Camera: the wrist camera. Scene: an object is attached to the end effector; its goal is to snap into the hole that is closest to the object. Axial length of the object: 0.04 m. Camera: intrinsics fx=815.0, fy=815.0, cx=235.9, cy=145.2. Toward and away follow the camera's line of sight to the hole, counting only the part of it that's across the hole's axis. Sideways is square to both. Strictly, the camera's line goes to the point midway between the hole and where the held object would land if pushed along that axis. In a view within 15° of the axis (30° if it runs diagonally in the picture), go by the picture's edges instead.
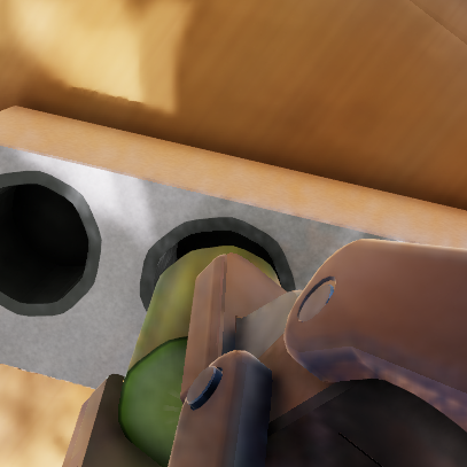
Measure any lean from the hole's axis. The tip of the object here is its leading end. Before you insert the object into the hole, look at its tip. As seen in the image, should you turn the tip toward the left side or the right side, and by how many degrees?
The right side, 6 degrees
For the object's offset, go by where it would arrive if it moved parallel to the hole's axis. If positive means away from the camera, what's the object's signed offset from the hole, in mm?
-0.7 mm
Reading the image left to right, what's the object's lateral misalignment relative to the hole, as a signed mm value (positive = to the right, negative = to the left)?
+1.8 mm
